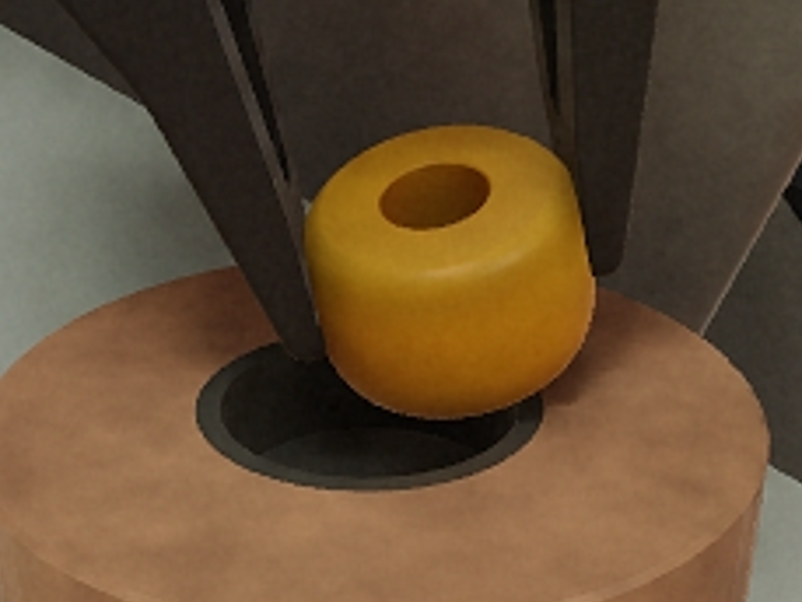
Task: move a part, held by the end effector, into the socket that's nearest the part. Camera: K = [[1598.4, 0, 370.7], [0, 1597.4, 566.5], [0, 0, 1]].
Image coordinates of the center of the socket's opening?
x=369, y=402
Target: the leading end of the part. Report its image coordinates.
x=462, y=342
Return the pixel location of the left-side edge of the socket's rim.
x=220, y=401
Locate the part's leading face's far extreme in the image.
x=455, y=266
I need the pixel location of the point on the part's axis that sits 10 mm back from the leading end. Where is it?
x=447, y=265
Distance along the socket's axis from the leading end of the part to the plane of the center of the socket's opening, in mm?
3.4 mm
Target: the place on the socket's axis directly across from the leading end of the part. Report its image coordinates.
x=369, y=372
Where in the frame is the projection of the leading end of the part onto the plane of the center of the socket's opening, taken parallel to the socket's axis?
x=461, y=371
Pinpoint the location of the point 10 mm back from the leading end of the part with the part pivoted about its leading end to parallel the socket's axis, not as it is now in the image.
x=464, y=251
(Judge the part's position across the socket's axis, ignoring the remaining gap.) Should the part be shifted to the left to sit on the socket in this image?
Yes
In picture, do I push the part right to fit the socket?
No
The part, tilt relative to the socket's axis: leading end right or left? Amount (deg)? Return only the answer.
10 deg right
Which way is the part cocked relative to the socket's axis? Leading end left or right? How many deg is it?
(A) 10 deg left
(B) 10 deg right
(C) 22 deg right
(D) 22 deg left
B
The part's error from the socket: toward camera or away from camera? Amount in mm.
Away from camera, 7.2 mm.
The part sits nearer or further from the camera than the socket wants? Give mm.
Further, 7.2 mm.
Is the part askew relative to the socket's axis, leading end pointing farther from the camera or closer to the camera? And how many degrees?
14 deg farther
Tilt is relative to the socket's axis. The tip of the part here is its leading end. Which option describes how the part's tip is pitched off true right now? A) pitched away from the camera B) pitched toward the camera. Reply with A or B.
A
